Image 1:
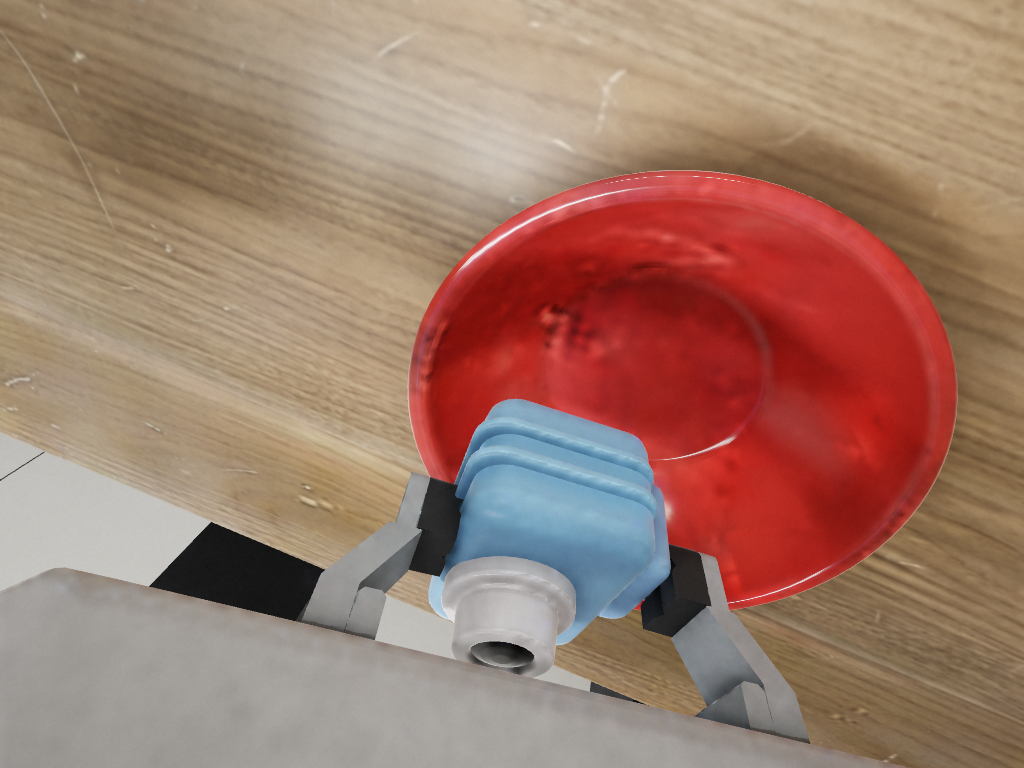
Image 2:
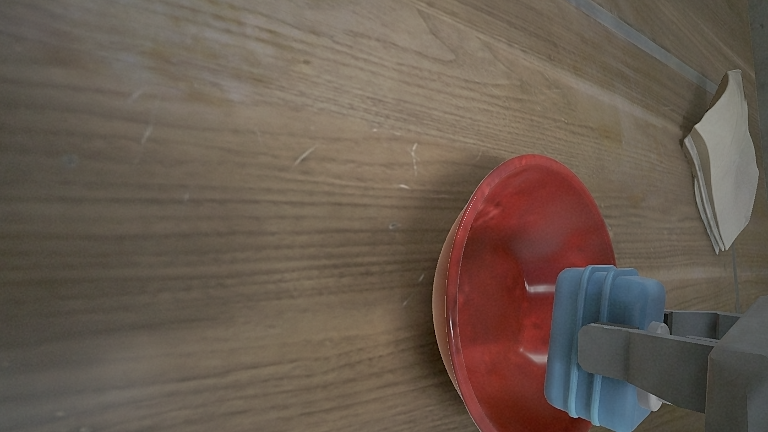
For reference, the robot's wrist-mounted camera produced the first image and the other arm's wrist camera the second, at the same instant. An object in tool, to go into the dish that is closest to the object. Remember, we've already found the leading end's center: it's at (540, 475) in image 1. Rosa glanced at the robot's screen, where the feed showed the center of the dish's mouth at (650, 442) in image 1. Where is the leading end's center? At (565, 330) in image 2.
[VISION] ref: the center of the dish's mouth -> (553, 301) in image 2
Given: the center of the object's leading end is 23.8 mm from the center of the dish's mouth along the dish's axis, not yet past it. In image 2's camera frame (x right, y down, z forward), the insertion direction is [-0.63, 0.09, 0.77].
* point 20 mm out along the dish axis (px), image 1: (650, 482)
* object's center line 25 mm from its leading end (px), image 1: (533, 551)
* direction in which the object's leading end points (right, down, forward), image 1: [0.11, -0.67, 0.74]
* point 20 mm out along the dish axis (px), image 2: (588, 304)
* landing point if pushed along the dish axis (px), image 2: (521, 326)
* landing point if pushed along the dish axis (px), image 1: (551, 430)
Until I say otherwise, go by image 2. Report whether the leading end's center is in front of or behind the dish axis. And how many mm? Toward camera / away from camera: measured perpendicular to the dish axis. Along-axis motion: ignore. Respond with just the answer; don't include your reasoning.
29.0 mm in front
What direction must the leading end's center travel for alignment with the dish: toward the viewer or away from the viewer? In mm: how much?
29.0 mm away
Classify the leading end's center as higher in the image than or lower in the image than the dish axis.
lower
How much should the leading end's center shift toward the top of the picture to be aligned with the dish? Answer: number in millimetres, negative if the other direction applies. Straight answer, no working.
13.9
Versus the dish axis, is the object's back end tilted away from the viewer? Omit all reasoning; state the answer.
yes
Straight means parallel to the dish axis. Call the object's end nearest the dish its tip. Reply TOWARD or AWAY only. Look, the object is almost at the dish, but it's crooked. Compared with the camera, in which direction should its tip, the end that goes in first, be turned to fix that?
AWAY
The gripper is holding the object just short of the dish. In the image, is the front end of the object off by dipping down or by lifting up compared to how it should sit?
up
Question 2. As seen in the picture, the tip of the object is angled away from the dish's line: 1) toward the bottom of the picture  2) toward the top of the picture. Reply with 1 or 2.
2
